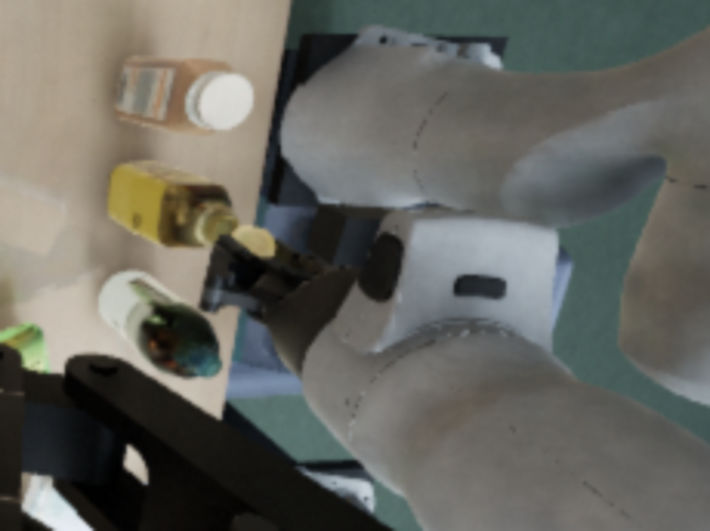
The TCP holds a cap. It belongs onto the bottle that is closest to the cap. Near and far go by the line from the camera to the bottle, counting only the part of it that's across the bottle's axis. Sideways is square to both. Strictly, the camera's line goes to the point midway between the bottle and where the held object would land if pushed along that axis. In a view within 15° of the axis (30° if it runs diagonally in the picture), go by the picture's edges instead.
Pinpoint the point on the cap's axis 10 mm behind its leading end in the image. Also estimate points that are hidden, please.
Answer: (253, 246)
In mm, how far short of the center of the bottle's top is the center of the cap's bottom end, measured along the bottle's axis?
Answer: Unclear from this far: about 4 to 65 mm. A closer look would settle it.
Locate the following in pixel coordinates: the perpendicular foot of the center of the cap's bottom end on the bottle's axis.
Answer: (247, 241)
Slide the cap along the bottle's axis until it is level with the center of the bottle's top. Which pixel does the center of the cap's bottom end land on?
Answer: (225, 235)
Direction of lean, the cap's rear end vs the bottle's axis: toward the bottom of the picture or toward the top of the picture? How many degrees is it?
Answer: Can't tell exactly from this view: somewhere between 29 degrees up and 2 degrees down. A closer look or another angle would help.
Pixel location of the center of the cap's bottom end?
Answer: (246, 245)
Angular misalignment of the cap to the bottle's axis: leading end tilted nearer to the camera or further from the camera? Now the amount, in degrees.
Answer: Hard to tell from this view: probably between 5 degrees further and 36 degrees further. A closer look or another angle would help.
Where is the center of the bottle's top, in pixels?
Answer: (226, 231)
